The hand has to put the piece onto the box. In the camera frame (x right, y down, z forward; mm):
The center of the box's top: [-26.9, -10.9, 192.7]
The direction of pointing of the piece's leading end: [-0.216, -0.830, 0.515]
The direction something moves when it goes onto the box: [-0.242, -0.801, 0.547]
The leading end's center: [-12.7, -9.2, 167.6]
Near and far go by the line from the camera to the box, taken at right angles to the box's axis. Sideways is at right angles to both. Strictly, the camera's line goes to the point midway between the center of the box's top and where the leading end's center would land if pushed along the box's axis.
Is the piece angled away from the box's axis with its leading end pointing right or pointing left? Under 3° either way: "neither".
neither
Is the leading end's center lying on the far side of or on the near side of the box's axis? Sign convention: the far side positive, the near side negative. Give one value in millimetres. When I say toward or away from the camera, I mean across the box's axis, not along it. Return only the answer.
-19
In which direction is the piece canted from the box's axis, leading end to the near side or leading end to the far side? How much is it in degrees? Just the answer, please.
Near side, 2°
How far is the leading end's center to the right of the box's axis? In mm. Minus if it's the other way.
11
